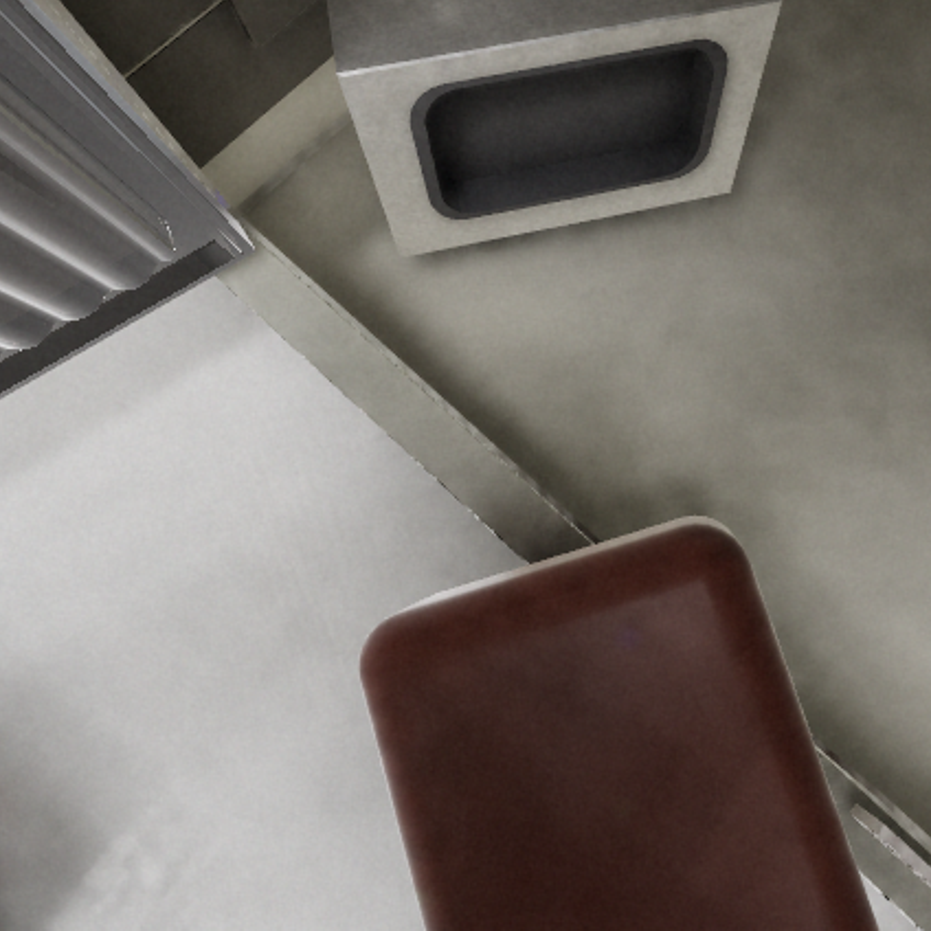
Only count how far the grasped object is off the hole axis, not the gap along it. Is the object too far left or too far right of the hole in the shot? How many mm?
Left, 28.8 mm
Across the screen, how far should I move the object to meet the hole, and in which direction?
28.8 mm to the right
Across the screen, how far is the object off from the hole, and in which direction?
28.8 mm to the left
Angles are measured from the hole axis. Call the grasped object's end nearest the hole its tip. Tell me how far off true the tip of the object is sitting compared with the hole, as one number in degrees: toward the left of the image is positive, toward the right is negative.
2°
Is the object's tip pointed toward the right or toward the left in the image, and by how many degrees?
Toward the left, 2°
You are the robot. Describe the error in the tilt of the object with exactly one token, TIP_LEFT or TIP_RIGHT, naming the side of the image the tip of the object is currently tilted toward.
TIP_LEFT
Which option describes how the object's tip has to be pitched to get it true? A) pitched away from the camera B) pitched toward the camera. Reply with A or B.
A
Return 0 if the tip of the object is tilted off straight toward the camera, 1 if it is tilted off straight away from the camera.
0
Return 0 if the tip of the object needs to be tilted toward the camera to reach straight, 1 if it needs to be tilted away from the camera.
1
